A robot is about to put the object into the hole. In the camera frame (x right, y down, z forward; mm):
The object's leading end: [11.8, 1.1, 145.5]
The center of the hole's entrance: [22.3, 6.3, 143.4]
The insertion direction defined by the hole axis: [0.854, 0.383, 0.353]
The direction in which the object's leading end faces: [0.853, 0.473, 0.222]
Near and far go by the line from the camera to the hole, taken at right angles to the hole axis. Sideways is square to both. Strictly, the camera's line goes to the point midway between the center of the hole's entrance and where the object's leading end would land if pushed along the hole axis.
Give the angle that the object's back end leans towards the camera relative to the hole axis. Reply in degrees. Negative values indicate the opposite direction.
-8

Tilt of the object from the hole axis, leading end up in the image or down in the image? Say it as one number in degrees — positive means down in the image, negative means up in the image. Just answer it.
4

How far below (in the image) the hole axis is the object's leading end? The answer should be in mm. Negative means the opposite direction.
0

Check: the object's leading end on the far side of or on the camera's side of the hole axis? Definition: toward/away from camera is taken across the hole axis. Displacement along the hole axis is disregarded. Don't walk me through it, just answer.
far side
